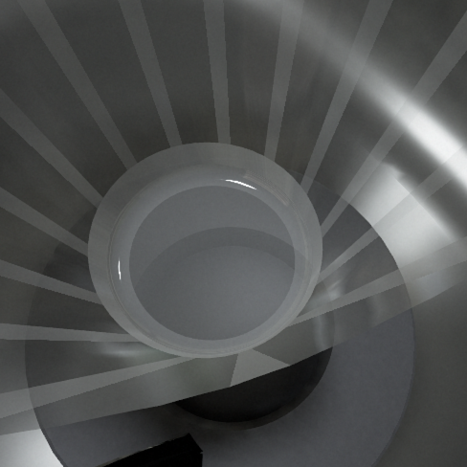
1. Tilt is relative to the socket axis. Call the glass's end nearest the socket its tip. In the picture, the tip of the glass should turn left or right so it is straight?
left

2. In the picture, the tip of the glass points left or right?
right

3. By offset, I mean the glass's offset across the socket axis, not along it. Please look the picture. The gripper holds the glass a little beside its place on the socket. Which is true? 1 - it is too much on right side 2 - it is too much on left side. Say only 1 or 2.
2

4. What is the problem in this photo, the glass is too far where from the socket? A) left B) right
A

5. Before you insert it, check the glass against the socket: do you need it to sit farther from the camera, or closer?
Closer

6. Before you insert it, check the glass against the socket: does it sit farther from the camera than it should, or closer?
Farther
